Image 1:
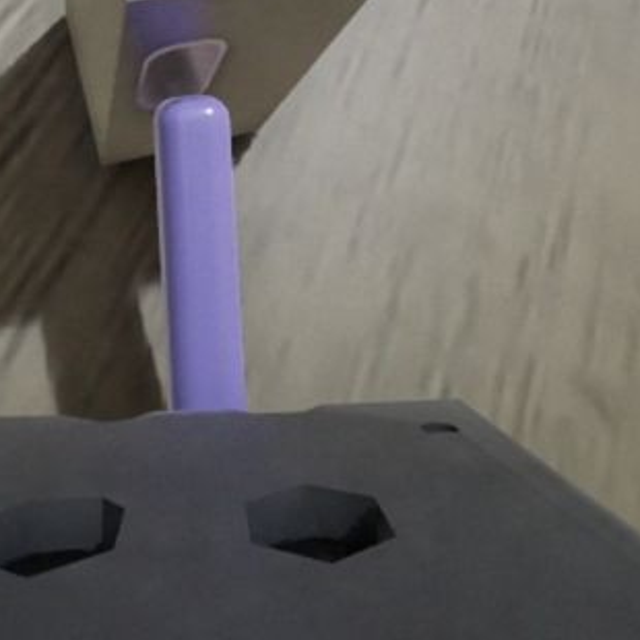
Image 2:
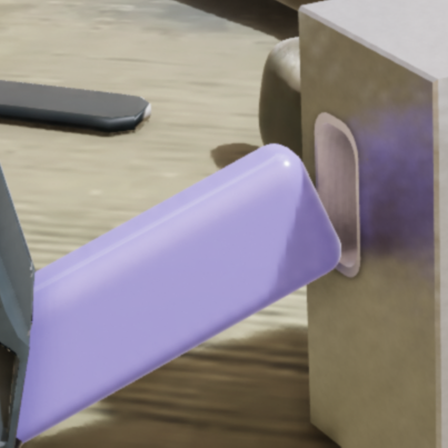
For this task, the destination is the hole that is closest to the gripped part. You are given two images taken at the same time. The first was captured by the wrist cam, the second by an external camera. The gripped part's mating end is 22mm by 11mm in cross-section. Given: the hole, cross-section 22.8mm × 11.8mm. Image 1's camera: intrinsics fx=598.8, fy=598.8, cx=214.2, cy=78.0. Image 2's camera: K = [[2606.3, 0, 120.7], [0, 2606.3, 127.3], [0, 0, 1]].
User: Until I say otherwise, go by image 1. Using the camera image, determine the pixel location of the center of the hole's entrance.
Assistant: [177, 77]
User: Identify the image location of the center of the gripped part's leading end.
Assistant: [187, 96]
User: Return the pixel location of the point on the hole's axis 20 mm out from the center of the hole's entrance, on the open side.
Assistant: [211, 192]
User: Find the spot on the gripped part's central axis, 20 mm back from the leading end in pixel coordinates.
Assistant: [194, 218]
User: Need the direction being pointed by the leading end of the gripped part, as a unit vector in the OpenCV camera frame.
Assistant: [-0.05, -1.00, 0.04]
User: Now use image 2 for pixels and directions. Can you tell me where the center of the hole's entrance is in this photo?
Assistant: [337, 195]
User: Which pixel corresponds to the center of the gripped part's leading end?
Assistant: [317, 197]
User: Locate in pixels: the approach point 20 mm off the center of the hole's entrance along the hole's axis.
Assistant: [223, 222]
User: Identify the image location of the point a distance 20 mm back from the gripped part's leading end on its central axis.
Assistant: [205, 259]
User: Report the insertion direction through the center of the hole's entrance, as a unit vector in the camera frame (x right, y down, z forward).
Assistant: [0.90, -0.20, 0.39]
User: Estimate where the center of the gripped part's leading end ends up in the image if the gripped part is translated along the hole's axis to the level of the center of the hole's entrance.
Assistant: [338, 192]
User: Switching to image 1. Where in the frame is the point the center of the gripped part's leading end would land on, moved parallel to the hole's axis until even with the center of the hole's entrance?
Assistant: [181, 75]
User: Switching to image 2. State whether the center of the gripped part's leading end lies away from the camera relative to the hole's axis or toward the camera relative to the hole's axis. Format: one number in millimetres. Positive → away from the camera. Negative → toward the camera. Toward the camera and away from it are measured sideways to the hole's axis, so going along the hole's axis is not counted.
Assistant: -0.8
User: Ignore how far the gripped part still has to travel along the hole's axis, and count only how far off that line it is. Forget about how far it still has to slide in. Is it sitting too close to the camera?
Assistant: Yes
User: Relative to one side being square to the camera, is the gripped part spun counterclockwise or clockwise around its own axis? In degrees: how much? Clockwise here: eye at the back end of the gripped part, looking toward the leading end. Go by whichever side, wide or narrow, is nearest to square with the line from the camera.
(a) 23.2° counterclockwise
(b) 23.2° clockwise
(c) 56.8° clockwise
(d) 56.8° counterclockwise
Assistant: b
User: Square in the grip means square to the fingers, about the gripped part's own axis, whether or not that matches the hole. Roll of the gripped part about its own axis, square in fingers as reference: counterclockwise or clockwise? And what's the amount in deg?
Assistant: Clockwise, 7.5°
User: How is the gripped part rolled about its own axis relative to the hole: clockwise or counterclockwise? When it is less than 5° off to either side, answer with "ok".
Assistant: Counterclockwise
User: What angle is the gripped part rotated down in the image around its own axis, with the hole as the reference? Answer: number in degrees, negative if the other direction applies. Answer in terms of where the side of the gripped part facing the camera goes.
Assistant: -7.3
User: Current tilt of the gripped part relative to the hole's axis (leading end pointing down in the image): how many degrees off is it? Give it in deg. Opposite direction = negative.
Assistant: -15.3
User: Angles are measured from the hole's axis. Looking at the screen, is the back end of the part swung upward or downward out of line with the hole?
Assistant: downward
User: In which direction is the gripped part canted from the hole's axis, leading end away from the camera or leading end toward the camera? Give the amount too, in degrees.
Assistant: Toward, 17.2°
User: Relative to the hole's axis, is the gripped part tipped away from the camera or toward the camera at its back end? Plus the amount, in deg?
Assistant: Away, 17.2°
